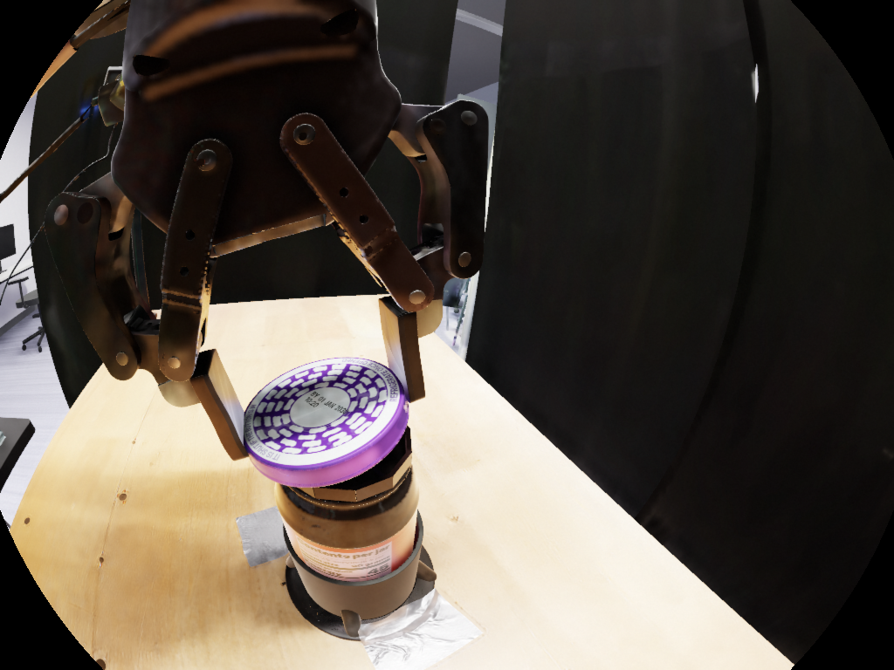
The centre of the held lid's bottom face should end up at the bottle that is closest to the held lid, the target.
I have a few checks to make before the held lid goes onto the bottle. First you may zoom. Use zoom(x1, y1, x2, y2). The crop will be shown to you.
zoom(180, 270, 470, 560)
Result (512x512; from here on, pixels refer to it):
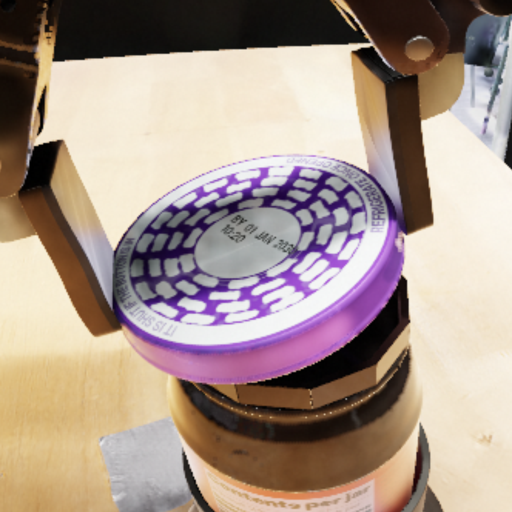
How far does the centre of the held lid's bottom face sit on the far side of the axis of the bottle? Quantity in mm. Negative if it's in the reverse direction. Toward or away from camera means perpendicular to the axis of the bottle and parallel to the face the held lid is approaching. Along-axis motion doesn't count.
-4.5
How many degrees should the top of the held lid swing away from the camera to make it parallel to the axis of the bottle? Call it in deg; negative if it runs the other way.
1
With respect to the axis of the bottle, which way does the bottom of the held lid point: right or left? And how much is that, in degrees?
12° right
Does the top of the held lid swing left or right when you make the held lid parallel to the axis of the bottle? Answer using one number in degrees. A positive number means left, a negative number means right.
-12
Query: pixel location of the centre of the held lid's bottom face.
(256, 264)
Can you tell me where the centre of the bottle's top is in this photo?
(287, 294)
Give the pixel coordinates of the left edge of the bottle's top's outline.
(165, 300)
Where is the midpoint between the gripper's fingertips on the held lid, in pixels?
(261, 278)
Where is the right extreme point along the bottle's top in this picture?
(408, 283)
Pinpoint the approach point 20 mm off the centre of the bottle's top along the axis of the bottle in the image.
(283, 227)
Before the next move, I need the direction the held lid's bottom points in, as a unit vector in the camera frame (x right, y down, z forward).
[0.08, 0.88, 0.47]
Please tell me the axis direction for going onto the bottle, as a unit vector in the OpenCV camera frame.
[-0.12, 0.91, 0.39]
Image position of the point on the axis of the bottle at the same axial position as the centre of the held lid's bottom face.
(284, 251)
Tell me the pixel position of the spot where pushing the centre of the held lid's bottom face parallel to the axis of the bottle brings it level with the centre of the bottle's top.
(260, 308)
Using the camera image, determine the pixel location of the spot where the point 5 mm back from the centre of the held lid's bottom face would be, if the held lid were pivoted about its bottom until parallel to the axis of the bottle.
(254, 246)
